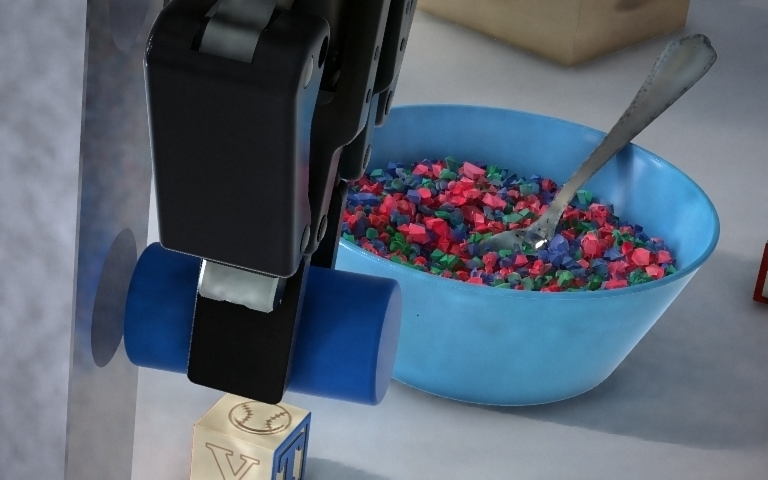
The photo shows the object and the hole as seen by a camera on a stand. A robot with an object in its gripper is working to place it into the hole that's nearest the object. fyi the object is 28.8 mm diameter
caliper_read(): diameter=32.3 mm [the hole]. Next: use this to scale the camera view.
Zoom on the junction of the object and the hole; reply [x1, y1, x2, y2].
[10, 20, 470, 480]
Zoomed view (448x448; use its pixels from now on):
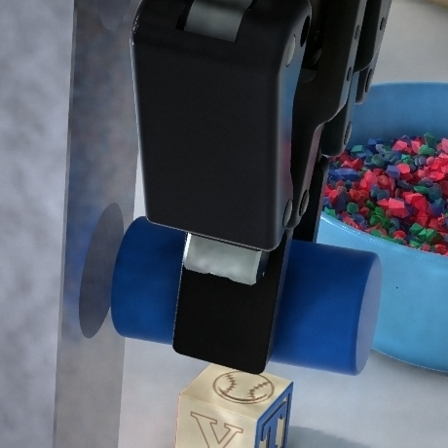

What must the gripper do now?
Swing the object's rear end 3° to the far side, pivoting on its leading end. Then guide it straight in.
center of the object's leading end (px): (130, 275)
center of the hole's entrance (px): (102, 270)
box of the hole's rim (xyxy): [78, 203, 123, 338]
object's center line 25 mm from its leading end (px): (232, 292)
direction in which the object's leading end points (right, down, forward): [-0.97, -0.15, 0.17]

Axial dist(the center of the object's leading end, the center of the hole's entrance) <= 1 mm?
no
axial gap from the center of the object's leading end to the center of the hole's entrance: 6.7 mm
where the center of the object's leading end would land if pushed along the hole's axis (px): (102, 270)
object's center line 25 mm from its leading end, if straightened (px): (233, 295)
